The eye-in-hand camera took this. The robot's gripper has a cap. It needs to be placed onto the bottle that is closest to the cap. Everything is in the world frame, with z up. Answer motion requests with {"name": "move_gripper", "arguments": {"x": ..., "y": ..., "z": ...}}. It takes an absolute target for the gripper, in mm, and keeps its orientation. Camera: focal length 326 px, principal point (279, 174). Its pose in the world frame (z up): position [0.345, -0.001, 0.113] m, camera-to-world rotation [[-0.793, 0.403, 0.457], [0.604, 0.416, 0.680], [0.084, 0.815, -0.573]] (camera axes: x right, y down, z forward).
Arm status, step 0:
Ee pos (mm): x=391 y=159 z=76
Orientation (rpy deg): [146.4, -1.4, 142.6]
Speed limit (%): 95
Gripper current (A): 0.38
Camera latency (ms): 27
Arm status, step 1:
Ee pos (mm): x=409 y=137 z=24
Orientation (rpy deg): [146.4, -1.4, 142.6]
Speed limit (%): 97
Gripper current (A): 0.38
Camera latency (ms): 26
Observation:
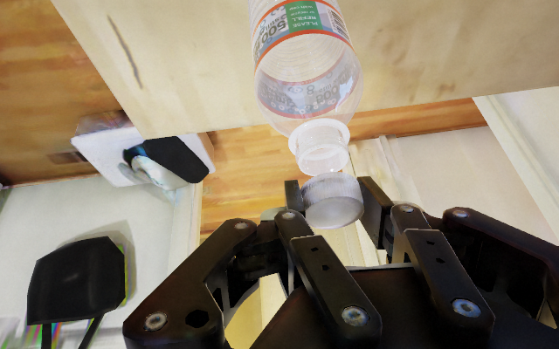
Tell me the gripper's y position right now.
137

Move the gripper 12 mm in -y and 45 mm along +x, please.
{"name": "move_gripper", "arguments": {"x": 454, "y": 125, "z": 24}}
